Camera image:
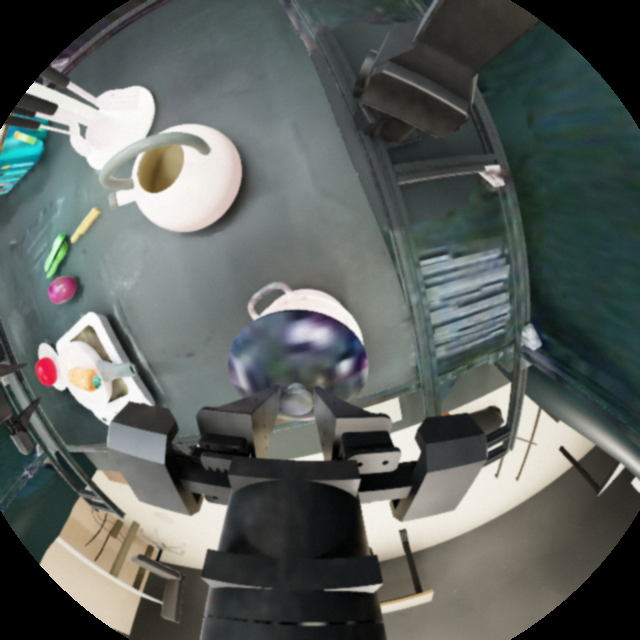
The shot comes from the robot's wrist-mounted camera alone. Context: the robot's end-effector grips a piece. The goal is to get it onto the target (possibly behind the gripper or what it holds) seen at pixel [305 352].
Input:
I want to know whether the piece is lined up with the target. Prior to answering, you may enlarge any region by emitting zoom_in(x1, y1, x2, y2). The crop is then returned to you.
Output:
zoom_in(160, 210, 420, 470)
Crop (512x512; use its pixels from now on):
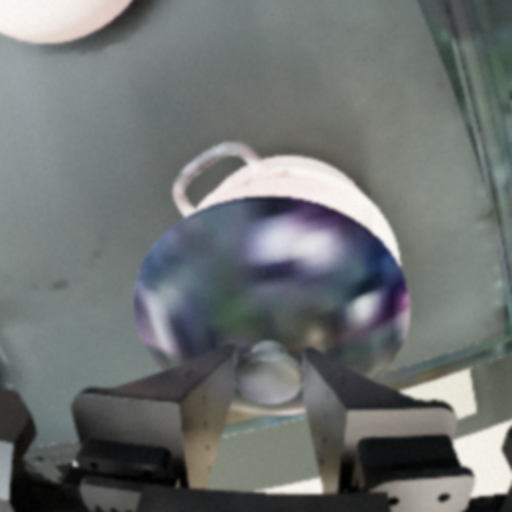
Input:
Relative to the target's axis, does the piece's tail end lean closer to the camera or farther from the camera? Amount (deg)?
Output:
farther, 10 deg
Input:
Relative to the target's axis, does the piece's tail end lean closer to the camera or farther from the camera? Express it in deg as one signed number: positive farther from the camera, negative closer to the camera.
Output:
+10
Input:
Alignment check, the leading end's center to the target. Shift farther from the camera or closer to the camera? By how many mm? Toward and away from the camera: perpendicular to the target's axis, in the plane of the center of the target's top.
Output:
closer, 0.5 mm
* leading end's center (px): [271, 321]
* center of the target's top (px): [286, 281]
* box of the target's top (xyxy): [173, 167, 400, 374]
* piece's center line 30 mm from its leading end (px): [268, 373]
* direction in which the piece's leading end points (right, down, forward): [-0.04, -0.46, 0.88]
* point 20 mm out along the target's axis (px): [286, 299]
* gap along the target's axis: 39.6 mm
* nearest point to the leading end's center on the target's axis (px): [285, 321]
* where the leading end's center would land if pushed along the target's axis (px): [274, 281]
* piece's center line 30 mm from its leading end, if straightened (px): [267, 362]
